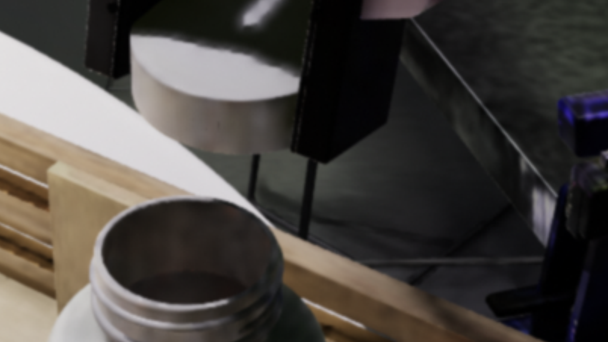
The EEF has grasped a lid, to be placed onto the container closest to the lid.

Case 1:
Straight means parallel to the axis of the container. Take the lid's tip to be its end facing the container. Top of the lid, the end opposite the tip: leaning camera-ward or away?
Camera-ward

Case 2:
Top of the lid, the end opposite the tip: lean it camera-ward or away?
Away

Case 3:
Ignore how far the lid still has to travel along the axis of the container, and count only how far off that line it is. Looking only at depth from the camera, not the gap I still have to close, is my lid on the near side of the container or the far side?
It's on the far side.

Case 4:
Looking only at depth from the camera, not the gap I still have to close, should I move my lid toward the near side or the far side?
Toward the near side.

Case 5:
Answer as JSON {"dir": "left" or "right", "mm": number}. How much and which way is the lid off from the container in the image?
{"dir": "right", "mm": 10.4}

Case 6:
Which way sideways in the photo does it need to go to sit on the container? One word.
left

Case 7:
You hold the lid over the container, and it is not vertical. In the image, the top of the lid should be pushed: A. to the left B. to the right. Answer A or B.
B
